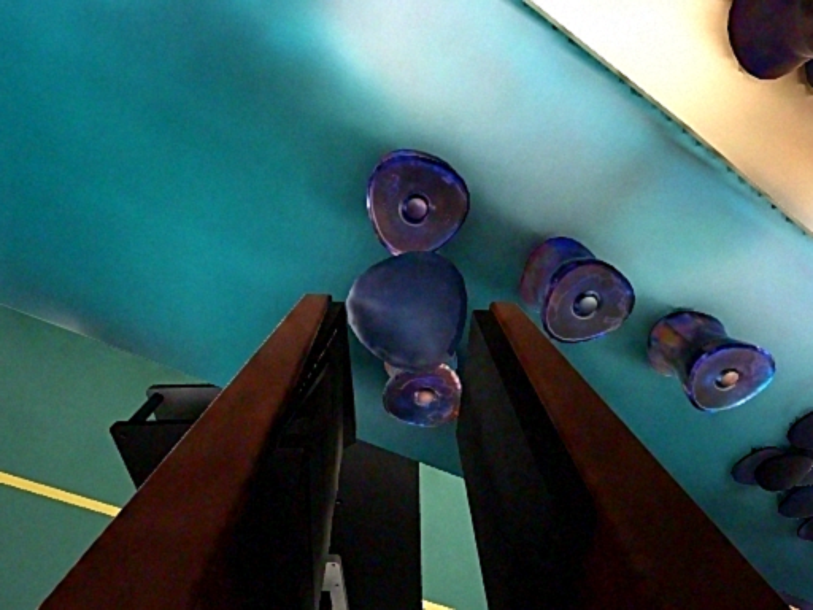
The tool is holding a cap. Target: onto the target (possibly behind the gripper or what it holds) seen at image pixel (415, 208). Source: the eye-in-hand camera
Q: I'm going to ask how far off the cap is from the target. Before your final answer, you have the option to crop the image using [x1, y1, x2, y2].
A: [250, 140, 570, 460]
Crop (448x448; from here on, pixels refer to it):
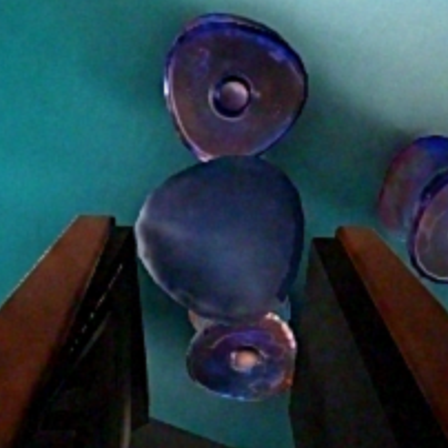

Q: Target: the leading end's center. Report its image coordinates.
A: (224, 237)

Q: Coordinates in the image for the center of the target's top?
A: (232, 96)

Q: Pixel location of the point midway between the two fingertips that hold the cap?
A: (220, 326)

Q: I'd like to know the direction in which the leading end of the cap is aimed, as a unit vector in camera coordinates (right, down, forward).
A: [-0.04, 0.00, 1.00]

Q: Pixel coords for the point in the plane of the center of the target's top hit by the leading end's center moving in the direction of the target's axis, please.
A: (222, 164)

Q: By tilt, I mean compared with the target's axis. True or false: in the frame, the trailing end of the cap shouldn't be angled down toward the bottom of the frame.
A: False

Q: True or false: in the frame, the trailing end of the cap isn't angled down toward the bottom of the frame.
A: True

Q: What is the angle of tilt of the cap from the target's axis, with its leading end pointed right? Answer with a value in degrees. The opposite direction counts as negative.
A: -2

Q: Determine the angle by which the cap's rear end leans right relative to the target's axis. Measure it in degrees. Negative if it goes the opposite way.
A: 2

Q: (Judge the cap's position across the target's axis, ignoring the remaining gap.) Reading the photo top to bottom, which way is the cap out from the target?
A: Toward the bottom
